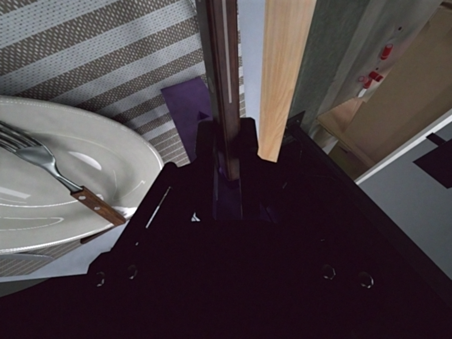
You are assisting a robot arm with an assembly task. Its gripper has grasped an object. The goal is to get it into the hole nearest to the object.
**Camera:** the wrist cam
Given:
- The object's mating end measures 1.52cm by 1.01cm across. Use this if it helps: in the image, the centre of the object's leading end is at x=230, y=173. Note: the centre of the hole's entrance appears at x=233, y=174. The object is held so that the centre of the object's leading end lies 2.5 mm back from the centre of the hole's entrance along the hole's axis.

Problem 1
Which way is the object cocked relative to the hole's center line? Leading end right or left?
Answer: right
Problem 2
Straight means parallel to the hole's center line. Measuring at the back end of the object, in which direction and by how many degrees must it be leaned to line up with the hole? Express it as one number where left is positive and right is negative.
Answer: -2°
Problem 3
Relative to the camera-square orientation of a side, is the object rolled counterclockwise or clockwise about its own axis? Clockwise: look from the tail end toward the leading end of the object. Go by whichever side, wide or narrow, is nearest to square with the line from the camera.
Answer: counterclockwise
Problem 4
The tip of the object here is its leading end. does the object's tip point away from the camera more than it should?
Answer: no
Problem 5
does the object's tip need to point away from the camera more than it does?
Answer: yes
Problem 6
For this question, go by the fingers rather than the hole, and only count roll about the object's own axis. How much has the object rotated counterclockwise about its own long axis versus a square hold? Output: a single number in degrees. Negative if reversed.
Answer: +24
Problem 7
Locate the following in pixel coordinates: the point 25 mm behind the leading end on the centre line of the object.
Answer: x=228, y=145
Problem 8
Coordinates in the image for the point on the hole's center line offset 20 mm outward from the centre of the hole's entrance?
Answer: x=232, y=158
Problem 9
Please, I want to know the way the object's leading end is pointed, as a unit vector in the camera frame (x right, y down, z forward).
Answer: [0.07, 0.61, 0.79]
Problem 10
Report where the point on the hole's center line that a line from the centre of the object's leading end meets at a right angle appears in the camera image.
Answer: x=233, y=172
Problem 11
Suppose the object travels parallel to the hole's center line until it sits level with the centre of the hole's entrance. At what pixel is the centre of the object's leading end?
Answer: x=230, y=174
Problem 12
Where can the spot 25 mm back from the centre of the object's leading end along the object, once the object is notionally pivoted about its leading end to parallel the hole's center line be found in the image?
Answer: x=229, y=150
